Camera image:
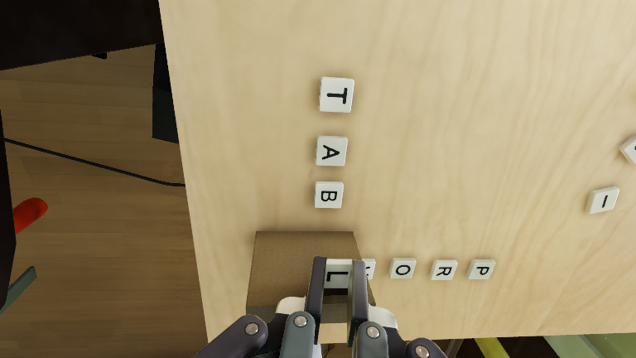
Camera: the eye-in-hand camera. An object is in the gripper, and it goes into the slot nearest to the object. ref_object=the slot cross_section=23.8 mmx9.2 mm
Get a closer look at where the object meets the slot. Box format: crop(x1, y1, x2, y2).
crop(270, 230, 370, 330)
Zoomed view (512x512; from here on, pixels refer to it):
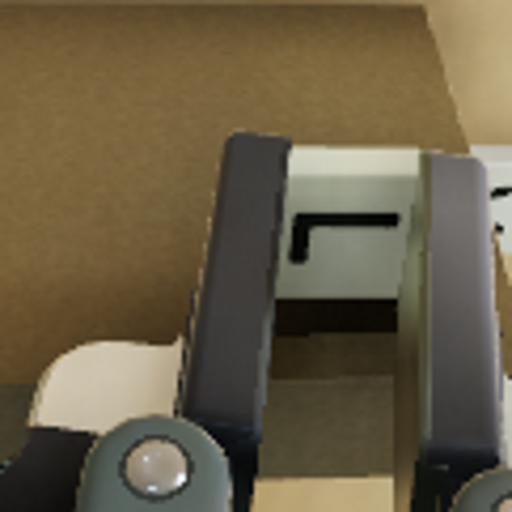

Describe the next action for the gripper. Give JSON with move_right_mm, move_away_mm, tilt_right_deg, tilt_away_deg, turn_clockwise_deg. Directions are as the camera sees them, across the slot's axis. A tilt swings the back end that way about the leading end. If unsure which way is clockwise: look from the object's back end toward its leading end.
{"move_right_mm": -1.8, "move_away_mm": -0.1, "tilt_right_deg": 0, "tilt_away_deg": 2, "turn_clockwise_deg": -2}

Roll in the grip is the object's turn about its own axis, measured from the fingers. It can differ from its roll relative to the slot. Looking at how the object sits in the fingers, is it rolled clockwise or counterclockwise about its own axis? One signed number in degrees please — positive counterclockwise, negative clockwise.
9
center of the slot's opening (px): (314, 301)
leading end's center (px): (332, 286)
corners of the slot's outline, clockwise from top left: (204, 270), (411, 267), (427, 332), (210, 337)
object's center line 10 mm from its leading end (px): (342, 220)
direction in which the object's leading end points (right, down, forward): [-0.07, 0.87, 0.48]
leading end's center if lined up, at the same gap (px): (316, 283)
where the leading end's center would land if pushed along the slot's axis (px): (330, 303)
